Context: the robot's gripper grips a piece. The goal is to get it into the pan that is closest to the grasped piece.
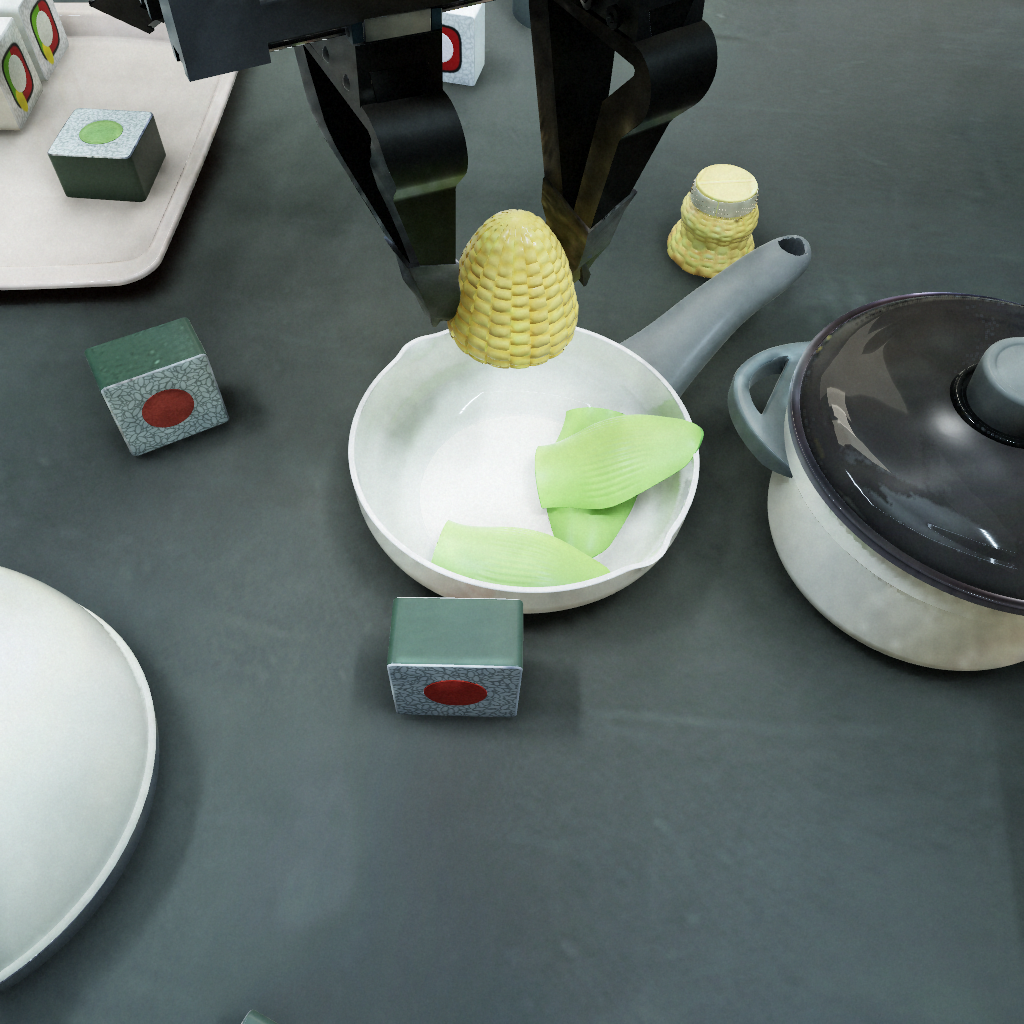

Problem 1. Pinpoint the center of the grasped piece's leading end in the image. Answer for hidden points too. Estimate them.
[511, 323]
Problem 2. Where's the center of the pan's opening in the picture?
[523, 442]
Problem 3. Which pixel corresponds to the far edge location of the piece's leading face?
[514, 279]
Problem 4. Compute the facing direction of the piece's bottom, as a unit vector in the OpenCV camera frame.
[-0.03, 0.57, 0.82]
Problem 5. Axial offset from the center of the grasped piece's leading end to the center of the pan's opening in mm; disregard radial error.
43.3 mm
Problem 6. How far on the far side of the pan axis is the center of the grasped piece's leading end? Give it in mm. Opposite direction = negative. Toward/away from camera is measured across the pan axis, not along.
10.2
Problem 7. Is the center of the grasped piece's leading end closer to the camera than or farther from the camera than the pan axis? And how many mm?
farther, 10.2 mm
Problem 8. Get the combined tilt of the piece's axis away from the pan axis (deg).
0°
